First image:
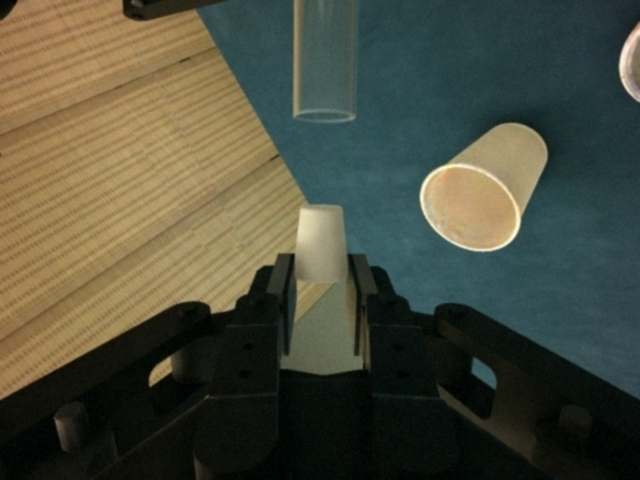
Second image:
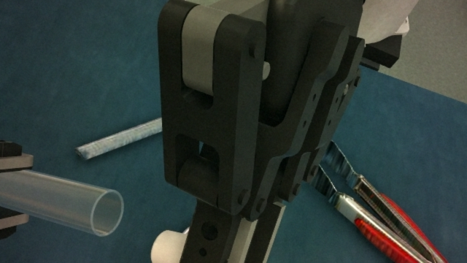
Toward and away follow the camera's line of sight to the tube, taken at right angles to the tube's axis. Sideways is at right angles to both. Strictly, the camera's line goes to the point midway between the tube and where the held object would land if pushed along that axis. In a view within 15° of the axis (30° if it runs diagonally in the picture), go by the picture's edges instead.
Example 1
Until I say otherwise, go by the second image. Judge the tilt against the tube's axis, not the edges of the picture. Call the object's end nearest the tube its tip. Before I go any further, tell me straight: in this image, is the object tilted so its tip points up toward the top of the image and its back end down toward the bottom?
Yes
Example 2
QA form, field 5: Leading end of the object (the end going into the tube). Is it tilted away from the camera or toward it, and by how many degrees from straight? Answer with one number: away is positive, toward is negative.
-2°
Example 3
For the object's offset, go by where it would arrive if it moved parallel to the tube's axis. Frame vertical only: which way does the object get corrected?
Toward the top
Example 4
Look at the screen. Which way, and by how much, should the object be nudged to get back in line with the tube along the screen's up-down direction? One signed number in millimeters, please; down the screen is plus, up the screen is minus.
-7.8 mm
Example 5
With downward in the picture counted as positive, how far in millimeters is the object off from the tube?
+7.8 mm
